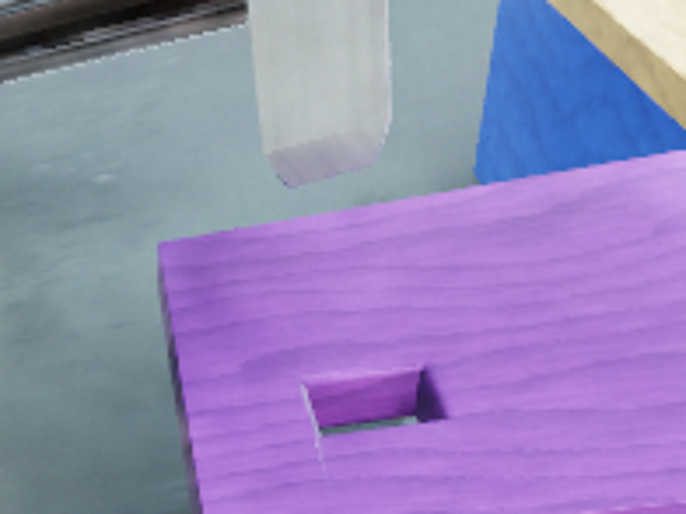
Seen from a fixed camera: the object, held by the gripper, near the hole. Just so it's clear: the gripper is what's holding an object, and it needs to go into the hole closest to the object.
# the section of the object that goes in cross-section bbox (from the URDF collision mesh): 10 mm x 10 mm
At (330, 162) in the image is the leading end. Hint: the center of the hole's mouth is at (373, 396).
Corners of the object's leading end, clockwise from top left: (282, 159), (380, 131), (382, 166), (279, 194)
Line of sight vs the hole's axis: 62°
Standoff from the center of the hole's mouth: 24.0 mm
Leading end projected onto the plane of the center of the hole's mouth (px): (311, 413)
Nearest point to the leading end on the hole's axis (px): (401, 142)
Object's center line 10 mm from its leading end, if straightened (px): (340, 34)
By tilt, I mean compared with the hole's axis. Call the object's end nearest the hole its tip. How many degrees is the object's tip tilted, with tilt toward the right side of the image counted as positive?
9°
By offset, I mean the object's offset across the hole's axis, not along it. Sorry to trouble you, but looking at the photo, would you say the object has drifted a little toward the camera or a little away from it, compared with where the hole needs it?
toward
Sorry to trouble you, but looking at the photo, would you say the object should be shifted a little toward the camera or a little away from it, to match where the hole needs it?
away
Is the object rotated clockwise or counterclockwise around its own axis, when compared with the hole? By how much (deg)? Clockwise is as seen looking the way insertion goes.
Clockwise, 8°
